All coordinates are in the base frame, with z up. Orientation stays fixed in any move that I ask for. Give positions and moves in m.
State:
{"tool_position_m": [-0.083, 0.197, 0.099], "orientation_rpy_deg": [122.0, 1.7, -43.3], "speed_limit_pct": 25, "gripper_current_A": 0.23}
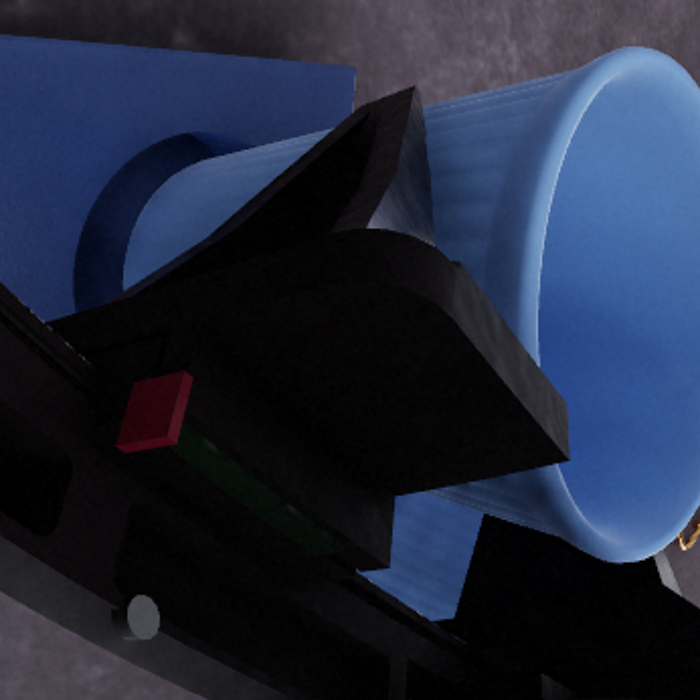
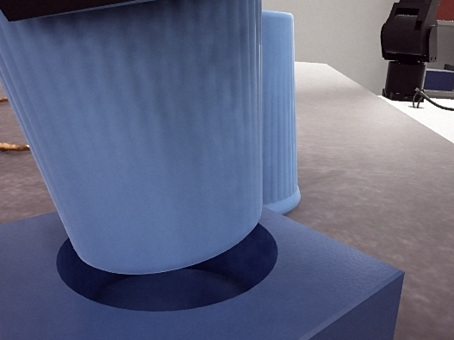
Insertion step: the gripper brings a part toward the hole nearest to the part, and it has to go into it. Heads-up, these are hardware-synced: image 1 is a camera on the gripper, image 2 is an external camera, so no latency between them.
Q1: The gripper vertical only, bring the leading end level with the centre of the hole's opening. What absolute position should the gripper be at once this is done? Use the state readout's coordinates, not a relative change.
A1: [-0.083, 0.197, 0.093]
